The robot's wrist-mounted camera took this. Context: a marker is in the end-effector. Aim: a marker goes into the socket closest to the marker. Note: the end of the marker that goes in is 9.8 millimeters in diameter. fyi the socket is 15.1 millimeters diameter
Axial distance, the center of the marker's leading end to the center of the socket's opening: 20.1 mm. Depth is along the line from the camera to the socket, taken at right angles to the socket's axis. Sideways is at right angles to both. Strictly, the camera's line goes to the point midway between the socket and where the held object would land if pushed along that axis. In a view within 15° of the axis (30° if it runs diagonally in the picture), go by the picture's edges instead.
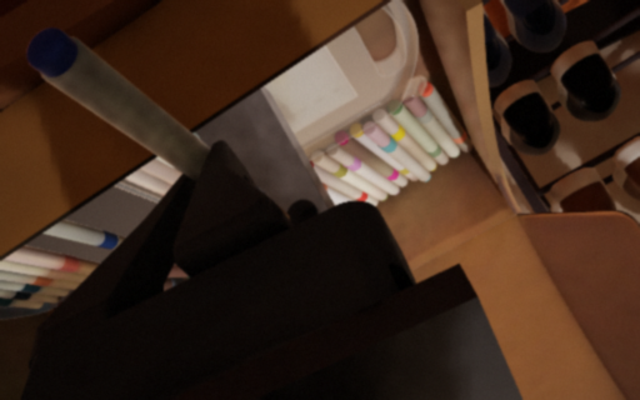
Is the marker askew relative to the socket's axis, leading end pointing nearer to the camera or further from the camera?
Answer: Further
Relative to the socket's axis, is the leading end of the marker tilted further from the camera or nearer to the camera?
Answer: Further
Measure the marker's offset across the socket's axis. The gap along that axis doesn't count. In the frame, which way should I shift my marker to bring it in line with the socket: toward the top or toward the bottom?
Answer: top
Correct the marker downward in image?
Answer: No
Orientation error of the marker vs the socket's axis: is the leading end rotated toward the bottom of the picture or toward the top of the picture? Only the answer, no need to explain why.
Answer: Down
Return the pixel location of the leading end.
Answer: (280, 222)
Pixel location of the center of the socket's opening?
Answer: (301, 215)
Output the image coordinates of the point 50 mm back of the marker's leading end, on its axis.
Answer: (223, 180)
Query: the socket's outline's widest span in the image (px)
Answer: 34 px
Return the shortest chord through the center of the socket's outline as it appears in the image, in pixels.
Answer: 30 px
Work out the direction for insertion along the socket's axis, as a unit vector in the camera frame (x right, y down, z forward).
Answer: [0.36, 0.25, 0.90]
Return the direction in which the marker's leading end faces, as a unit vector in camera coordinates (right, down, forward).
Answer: [0.29, 0.31, 0.91]
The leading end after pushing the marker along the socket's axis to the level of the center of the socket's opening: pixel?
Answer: (299, 232)
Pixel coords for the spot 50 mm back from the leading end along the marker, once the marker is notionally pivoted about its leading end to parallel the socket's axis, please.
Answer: (214, 189)
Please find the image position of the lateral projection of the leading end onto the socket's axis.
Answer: (282, 204)
